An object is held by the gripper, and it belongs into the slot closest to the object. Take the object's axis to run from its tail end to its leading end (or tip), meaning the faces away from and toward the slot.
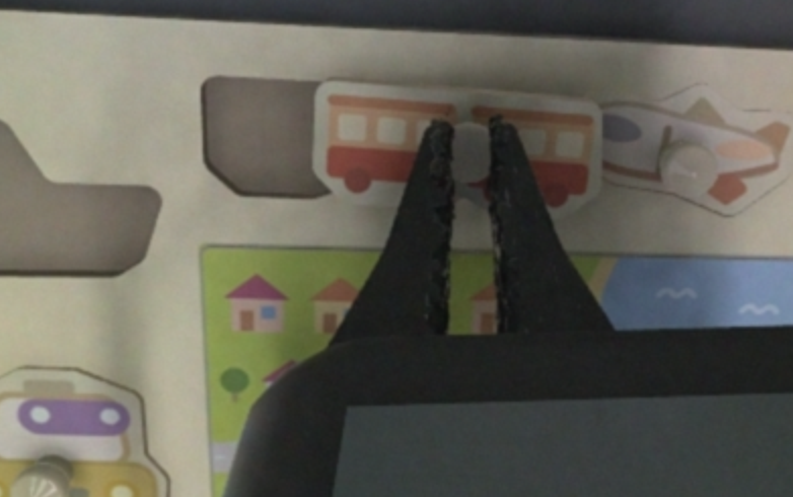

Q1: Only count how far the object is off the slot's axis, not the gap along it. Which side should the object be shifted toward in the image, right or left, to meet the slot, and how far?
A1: Left, 24.5 mm
